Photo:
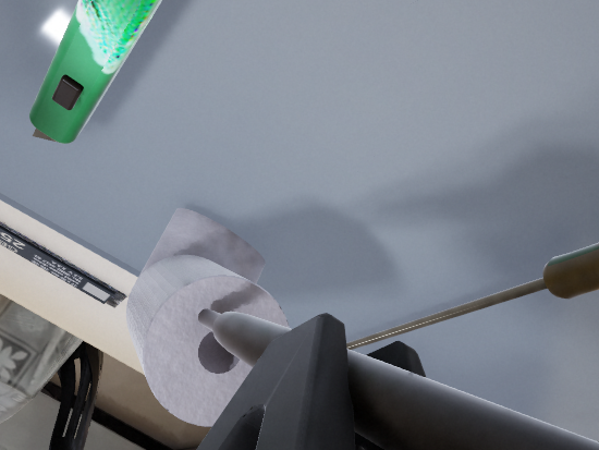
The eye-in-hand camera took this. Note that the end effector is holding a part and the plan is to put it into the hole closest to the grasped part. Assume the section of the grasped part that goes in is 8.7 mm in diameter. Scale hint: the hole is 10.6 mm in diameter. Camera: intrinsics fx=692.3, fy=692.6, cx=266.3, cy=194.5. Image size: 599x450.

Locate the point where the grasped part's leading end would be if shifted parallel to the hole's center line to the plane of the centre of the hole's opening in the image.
[203, 315]
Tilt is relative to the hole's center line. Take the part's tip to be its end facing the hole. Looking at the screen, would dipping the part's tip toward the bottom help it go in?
No
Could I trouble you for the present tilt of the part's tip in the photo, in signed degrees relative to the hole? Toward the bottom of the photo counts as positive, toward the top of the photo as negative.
+2°
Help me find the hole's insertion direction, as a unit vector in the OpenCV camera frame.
[-0.26, 0.00, 0.96]
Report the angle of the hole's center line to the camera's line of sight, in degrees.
17
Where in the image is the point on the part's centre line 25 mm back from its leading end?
[239, 333]
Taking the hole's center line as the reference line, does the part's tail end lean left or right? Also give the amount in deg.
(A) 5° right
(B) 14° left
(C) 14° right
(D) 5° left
A
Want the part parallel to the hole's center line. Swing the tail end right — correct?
No
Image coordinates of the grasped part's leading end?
[206, 317]
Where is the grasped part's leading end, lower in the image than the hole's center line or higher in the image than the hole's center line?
Higher
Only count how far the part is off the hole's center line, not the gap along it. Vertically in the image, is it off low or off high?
High
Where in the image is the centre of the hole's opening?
[220, 351]
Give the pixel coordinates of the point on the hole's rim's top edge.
[220, 329]
